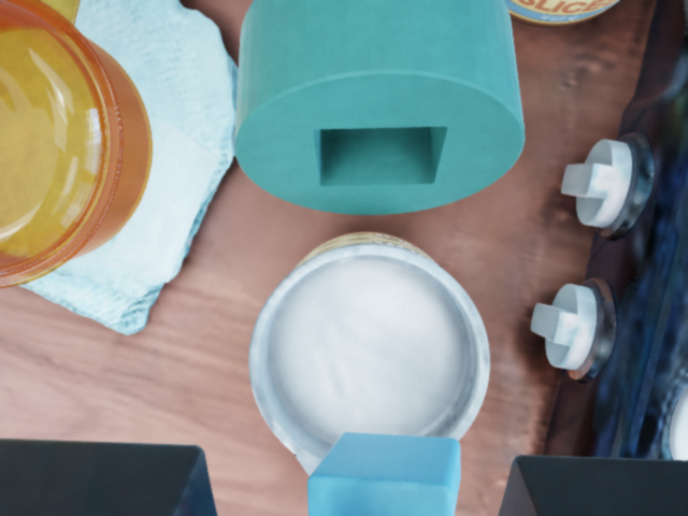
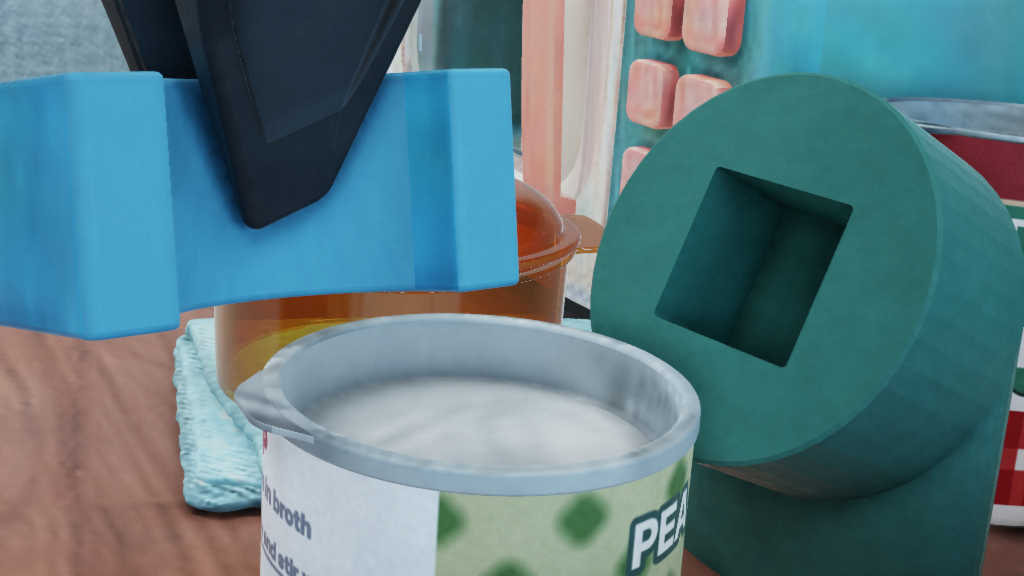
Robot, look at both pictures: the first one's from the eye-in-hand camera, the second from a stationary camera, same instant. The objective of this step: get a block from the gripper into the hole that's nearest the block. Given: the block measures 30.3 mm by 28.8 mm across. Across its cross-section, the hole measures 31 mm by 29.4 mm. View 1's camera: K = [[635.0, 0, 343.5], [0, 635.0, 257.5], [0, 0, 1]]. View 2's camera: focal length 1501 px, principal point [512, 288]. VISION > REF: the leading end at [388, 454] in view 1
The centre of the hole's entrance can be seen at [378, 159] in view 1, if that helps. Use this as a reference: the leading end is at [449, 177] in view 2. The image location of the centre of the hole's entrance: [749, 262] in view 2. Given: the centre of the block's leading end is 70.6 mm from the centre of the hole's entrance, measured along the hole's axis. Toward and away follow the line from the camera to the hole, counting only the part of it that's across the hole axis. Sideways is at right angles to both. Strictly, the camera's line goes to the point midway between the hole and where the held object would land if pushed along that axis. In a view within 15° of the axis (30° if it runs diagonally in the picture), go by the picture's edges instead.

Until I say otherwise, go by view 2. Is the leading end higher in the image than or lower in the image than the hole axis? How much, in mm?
10 mm lower
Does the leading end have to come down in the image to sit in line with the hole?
No
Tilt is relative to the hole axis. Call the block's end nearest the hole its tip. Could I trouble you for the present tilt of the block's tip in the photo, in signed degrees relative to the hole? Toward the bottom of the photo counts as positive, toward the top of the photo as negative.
-23°
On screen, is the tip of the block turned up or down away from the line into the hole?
up
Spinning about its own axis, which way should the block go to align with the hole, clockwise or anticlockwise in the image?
It should go clockwise.
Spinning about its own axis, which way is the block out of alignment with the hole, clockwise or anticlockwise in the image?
It's out anticlockwise.
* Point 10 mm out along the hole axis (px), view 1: [379, 195]
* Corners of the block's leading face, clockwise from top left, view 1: [340, 430], [459, 437], [450, 485], [306, 475]
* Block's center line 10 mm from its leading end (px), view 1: [389, 497]
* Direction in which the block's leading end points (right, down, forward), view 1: [-0.03, -1.00, -0.06]
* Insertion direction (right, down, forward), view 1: [-0.01, -0.94, 0.34]
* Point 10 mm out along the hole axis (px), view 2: [717, 245]
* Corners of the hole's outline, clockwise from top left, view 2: [717, 165], [854, 206], [784, 368], [652, 315]
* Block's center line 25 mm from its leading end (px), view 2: [298, 188]
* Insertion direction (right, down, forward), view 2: [0.66, 0.28, 0.70]
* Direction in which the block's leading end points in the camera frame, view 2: [0.76, -0.10, 0.65]
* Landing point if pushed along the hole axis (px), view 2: [728, 314]
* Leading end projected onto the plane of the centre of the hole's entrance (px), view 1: [378, 176]
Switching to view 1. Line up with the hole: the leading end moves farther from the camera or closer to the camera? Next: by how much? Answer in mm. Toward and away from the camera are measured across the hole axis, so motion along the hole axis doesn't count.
10 mm closer
